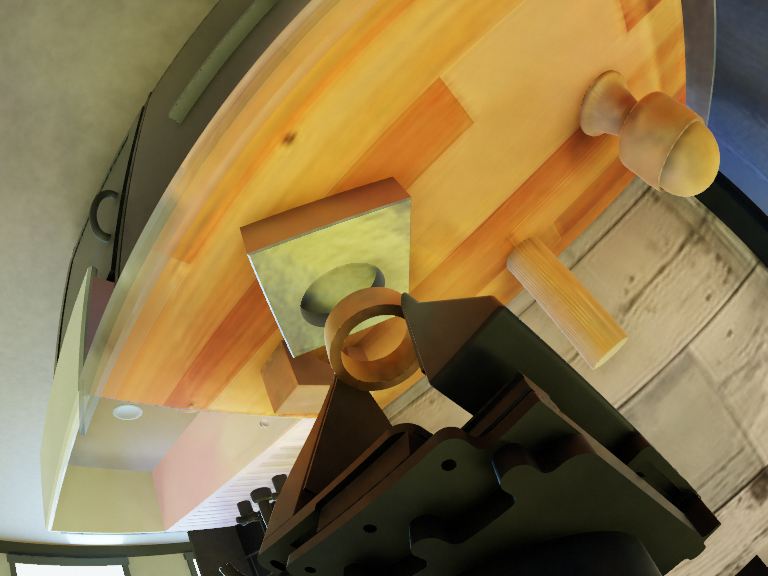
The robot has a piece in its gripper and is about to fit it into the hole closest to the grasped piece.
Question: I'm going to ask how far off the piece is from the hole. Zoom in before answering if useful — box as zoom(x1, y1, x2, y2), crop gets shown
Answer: zoom(240, 200, 440, 400)
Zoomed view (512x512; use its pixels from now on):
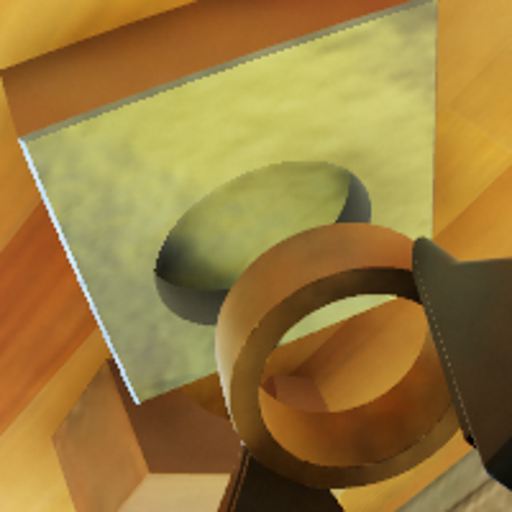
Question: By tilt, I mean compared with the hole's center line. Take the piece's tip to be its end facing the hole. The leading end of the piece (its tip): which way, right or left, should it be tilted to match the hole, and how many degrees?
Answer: Left, 2°
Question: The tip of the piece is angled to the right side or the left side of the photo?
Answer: It is angled to the right side.
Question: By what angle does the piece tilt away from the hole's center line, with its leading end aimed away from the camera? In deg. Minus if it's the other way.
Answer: 25
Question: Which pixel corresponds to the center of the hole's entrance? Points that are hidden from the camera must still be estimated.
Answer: (266, 249)
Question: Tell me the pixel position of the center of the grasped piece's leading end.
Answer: (337, 334)
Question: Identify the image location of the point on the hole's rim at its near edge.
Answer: (228, 180)
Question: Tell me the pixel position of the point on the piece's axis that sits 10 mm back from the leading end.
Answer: (352, 367)
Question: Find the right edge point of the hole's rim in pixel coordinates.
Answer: (368, 194)
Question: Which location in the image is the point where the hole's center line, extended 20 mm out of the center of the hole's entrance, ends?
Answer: (312, 336)
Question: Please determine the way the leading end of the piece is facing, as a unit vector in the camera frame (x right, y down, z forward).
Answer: [-0.27, -0.41, 0.87]
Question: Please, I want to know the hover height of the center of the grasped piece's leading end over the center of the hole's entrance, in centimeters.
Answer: 2.22
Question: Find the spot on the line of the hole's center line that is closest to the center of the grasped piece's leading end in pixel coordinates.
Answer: (317, 346)
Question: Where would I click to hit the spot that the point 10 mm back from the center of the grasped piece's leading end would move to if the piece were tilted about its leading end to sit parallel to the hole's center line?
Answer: (363, 382)
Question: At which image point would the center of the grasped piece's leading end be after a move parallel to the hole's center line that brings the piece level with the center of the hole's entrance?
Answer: (284, 238)
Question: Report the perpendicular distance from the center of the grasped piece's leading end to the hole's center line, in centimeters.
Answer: 0.37
